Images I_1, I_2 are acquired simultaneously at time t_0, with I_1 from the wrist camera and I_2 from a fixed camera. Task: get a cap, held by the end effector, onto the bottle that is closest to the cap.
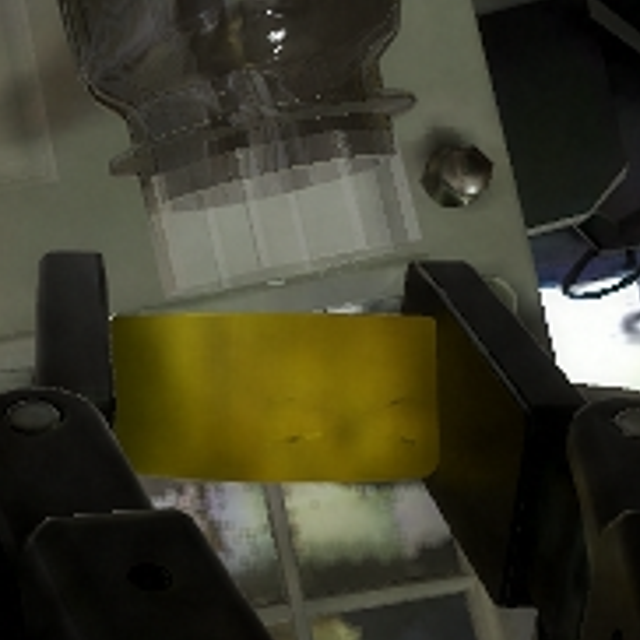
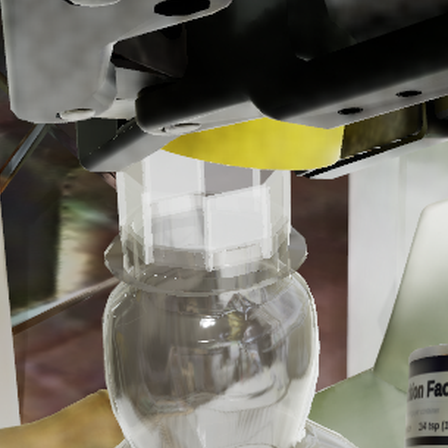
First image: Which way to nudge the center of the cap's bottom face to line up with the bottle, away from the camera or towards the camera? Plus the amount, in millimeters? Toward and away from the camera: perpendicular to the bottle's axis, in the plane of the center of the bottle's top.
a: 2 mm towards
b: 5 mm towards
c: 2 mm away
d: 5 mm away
d
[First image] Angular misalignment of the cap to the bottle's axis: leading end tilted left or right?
Right
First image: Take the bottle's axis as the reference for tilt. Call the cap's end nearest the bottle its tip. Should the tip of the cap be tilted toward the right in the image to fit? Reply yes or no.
no
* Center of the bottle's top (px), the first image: [290, 270]
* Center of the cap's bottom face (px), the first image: [270, 317]
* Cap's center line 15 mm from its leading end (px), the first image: [272, 460]
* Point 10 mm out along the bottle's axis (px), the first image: [309, 360]
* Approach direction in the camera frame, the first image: [-0.19, -0.97, 0.15]
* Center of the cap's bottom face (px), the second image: [235, 143]
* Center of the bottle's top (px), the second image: [202, 167]
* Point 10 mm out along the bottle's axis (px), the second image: [200, 110]
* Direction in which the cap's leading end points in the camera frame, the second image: [-0.12, 0.96, 0.25]
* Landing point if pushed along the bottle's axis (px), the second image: [235, 170]
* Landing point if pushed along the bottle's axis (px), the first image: [260, 274]
